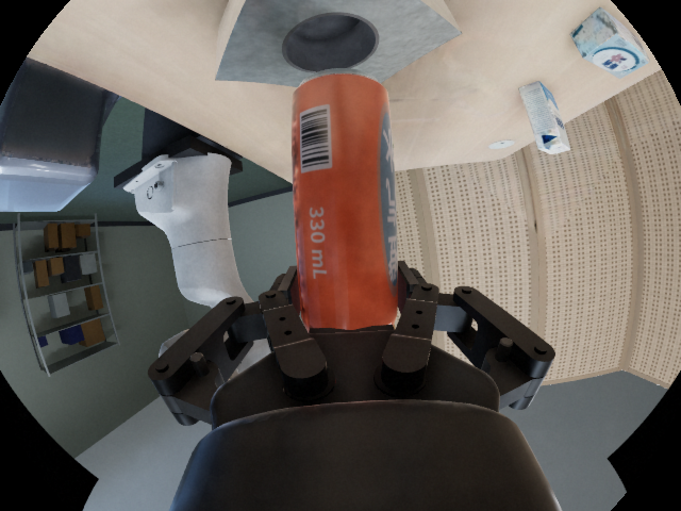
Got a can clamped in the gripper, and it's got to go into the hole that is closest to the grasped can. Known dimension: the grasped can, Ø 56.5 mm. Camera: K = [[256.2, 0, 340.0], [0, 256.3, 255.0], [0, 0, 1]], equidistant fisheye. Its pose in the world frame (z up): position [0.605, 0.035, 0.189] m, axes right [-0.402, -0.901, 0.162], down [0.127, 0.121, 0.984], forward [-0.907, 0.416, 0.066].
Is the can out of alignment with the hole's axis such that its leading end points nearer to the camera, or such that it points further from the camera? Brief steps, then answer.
If it were straight, the can would be seen about 57° from end-on
It's seen about 61° from end-on
Its rear end leans 61 - 57 = 4° further from the camera, so its leading end points nearer to the camera
=> Nearer

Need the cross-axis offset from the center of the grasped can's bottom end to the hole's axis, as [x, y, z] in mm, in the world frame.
[0.3, -0.8, 0.0]

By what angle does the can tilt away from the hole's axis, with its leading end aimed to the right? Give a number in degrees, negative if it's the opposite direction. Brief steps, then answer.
Leading end at (339, 88)
50 mm back along its center line: (343, 166)
If it were straight, that would be at (354, 164)
The difference has a component of 11.4 px to the left
At about 1.82 px/mm, that's 11.4 / 1.82 = 6.3 mm
Its rear end leans asin(6.3 / 50) = 7° that way, so its leading end points to the right
=> +7

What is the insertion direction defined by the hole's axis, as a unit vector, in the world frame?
[0.00, 0.00, -1.00]

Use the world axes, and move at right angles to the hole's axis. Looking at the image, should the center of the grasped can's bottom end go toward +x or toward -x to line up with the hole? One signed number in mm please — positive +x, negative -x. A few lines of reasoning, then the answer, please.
Move to the right ≈ 0.6 mm, along [-0.31, -0.95, 0.00]
Move further from the camera ≈ -0.6 mm, along [-0.95, 0.31, 0.00]
x: 0.6 × -0.31 + -0.6 × -0.95 = 0.4 mm
=> +0.4

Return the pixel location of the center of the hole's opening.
(331, 46)

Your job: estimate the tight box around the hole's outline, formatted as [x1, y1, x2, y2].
[286, 15, 375, 71]

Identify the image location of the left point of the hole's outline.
(287, 56)

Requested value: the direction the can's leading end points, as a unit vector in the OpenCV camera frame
[-0.04, -0.99, -0.14]

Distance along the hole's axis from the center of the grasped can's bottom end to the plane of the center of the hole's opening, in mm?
36.2 mm

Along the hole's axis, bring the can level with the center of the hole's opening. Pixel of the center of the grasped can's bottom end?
(330, 47)

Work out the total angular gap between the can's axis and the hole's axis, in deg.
8 deg
